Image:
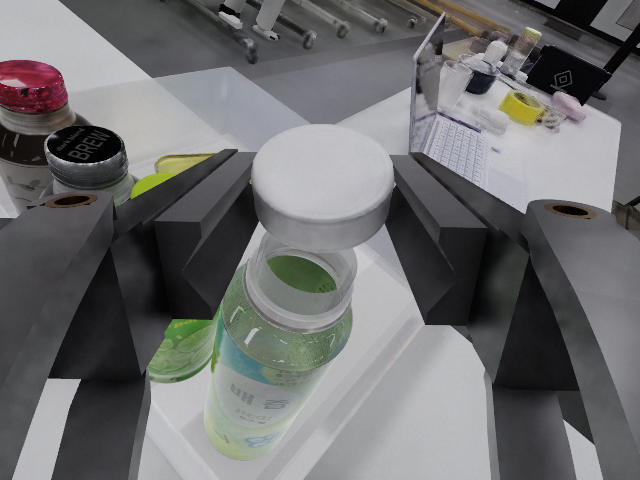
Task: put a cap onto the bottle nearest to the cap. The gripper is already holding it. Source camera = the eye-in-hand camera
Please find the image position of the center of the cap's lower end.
(322, 198)
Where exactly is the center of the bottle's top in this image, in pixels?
(310, 254)
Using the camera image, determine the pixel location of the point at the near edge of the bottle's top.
(295, 293)
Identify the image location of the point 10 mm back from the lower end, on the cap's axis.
(322, 173)
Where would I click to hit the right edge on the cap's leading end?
(388, 212)
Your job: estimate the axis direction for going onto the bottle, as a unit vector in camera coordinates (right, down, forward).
[-0.26, 0.66, 0.71]
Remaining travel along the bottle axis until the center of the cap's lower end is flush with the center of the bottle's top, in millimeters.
23.2 mm
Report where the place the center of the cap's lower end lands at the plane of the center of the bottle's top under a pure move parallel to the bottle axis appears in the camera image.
(304, 247)
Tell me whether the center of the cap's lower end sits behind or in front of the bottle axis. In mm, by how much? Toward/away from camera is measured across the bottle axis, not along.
Behind, 2.1 mm
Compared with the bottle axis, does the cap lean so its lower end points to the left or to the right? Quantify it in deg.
Right, 12 degrees
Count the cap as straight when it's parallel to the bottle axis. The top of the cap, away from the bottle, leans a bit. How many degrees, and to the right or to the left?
12° to the left
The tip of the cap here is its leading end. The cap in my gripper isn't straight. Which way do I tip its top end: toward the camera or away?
Away from the camera.
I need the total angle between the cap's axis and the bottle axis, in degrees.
16 degrees
